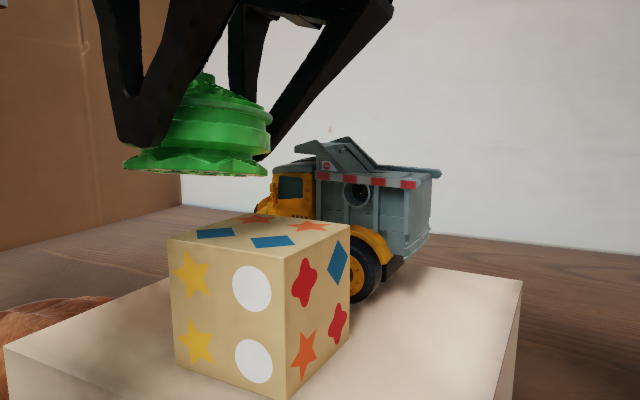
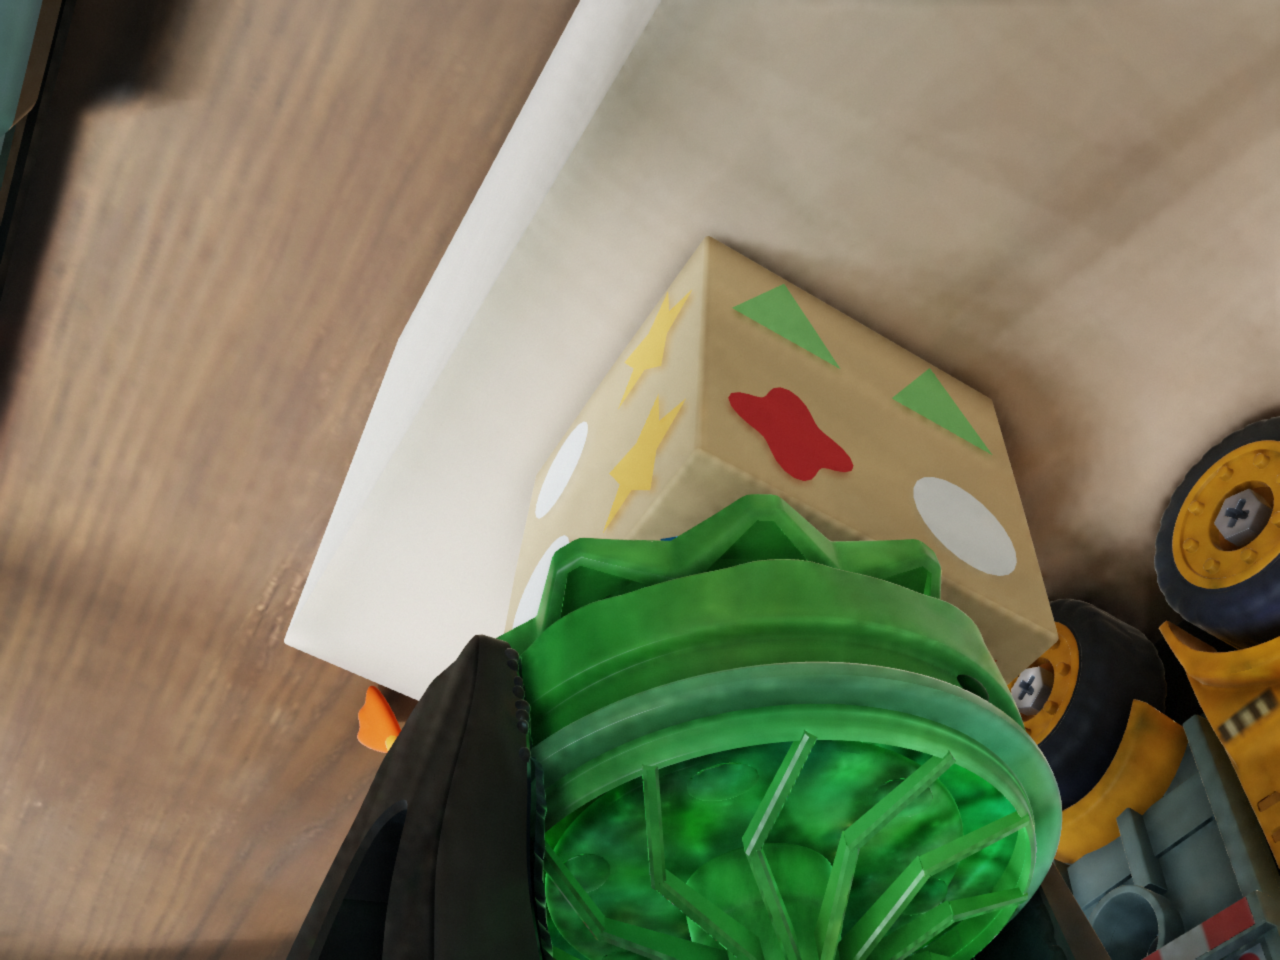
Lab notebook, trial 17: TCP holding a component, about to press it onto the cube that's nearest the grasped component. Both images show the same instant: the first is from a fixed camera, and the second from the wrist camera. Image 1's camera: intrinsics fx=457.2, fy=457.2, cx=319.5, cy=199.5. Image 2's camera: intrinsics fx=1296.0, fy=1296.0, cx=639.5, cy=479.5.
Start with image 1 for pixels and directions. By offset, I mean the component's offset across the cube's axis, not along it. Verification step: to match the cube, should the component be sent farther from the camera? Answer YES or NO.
YES
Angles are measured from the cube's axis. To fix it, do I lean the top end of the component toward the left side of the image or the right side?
Left side
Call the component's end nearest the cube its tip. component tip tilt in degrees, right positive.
-4
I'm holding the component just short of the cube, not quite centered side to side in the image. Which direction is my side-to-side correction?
Rightward.
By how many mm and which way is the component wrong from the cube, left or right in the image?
22.7 mm left
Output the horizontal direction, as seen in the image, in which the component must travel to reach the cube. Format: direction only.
right
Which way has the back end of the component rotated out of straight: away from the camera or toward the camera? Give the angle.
Away from the camera, 9°
